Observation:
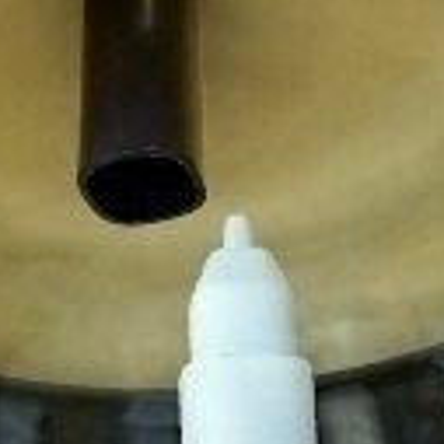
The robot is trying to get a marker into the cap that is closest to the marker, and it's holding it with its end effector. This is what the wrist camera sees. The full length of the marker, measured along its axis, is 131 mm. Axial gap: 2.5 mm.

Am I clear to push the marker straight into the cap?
No. Swing the marker's back end 7° toward the camera, pivoting on its leading end. Move the marker 1.4 cm left and 0.4 cm toward the camera. Then push it straight in.
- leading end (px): (236, 216)
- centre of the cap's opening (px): (141, 189)
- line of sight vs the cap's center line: 54°
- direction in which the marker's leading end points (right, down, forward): [0.00, -0.94, 0.34]
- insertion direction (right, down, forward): [0.02, -0.89, 0.45]
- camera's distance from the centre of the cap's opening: 19.1 cm
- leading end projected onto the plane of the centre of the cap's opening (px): (236, 202)
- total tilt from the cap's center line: 7°
